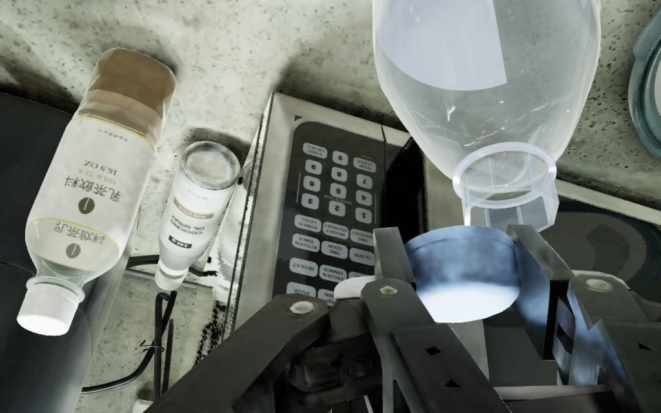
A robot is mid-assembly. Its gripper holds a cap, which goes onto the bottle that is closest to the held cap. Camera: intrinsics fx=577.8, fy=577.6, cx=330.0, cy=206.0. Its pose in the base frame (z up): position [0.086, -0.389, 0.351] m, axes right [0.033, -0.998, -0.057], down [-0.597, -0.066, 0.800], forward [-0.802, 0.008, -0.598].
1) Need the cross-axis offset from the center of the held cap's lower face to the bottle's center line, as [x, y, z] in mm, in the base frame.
[4.3, -16.0, 0.0]

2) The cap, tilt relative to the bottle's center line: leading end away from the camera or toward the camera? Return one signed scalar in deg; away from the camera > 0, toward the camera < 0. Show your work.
If it were straight, the cap would be seen about 58° from end-on
It's seen about 63° from end-on
Its back end leans 63 - 58 = 5° away from the camera, so its leading end points toward the camera
Final answer: -5

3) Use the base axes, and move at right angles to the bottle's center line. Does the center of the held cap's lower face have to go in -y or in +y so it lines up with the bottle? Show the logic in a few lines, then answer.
Move right ≈ 16.6 mm, along [0.30, -0.95, 0.00]
Move away from the camera ≈ 0.7 mm, along [-0.95, -0.30, 0.00]
y: 16.6 × -0.95 + 0.7 × -0.3 = -16.0 mm
Final answer: -y

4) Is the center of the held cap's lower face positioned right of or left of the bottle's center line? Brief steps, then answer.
Leading end at [454, 252], bottle at [510, 216]
Gap along the axis ≈ 10.8 mm
Pushed straight on, it lands at [451, 221]
Its miss has a component of 59.2 px left
Scale that way ≈ 3.56 px/mm
Offset = 59.2 / 3.56 = 16.6 mm
Final answer: Left

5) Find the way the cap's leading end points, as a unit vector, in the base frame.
[0.08, 0.08, -0.99]

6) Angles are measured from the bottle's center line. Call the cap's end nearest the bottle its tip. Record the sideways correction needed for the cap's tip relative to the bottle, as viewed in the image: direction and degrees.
Right, 3°
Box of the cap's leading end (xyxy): [396, 223, 513, 277]
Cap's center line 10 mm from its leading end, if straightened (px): [456, 283]
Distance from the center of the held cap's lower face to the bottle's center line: 16.6 mm
